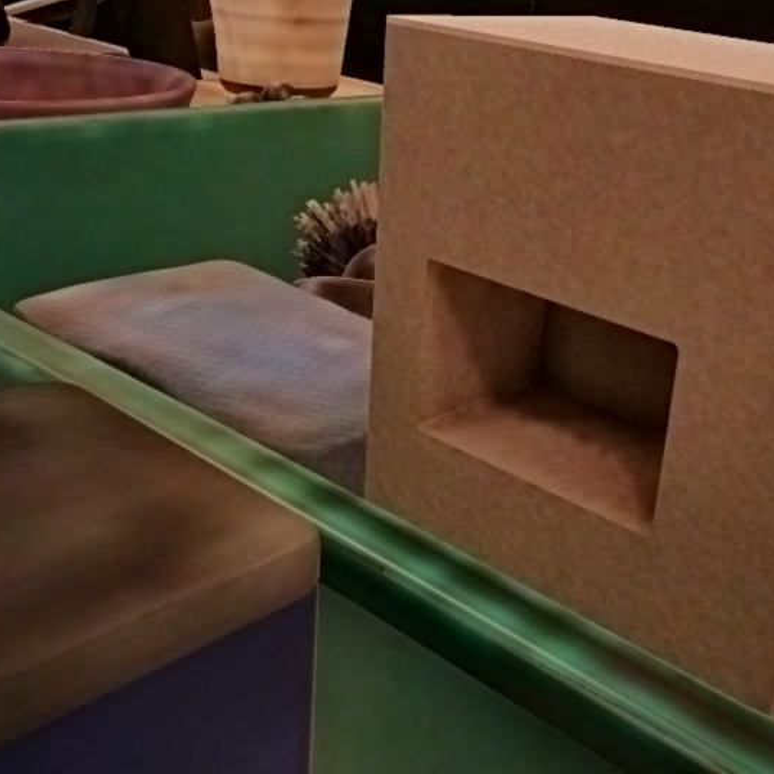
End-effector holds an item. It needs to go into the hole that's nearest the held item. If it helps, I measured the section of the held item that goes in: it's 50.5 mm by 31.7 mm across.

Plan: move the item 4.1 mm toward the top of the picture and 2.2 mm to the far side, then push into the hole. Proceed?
Yes. It's already straight, so go ahead.
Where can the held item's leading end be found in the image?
(189, 564)
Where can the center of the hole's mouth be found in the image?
(533, 391)
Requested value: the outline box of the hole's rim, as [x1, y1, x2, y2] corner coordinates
[416, 257, 680, 539]
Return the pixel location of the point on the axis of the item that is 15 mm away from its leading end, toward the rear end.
(67, 614)
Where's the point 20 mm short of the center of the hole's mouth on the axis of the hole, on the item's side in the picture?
(449, 424)
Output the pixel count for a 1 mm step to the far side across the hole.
4.5
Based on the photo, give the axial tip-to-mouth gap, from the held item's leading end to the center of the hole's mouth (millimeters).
68.2
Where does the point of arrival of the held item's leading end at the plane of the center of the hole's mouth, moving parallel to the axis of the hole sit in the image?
(552, 411)
